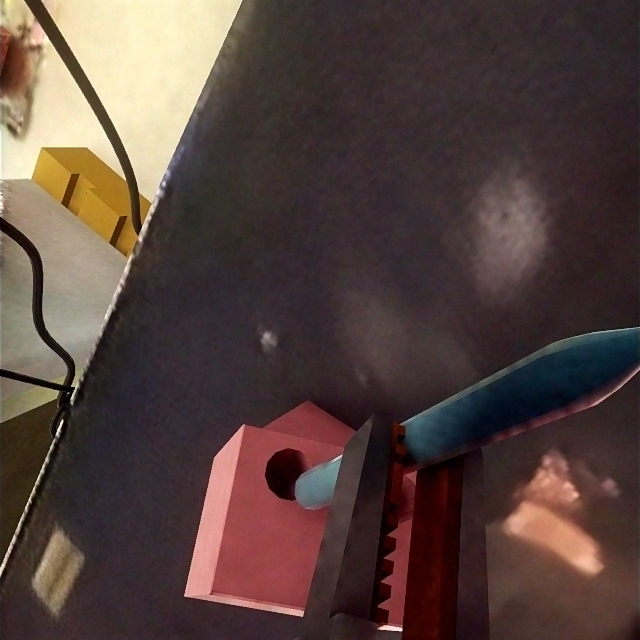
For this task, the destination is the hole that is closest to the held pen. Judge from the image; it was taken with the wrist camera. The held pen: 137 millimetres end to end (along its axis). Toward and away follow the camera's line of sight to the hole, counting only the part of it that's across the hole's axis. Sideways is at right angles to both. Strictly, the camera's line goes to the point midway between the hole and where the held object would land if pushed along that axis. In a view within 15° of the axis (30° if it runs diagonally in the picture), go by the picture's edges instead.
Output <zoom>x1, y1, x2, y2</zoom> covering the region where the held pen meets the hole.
<zoom>230, 420, 390, 580</zoom>
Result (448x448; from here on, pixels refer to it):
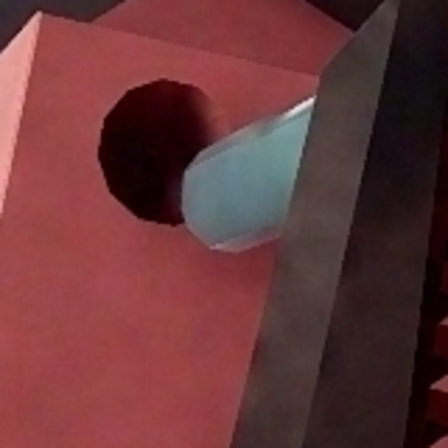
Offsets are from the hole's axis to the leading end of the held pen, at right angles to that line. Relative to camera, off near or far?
Far
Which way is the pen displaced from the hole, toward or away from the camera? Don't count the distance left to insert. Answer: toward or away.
away
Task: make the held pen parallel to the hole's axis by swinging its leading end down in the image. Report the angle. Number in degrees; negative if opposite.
1
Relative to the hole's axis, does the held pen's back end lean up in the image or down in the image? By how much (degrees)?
down, 1°
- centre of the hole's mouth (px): (168, 151)
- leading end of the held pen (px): (226, 199)
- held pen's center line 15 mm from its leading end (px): (272, 178)
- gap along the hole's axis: 6.8 mm
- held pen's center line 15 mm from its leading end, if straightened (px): (271, 176)
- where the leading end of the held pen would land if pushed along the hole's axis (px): (208, 208)
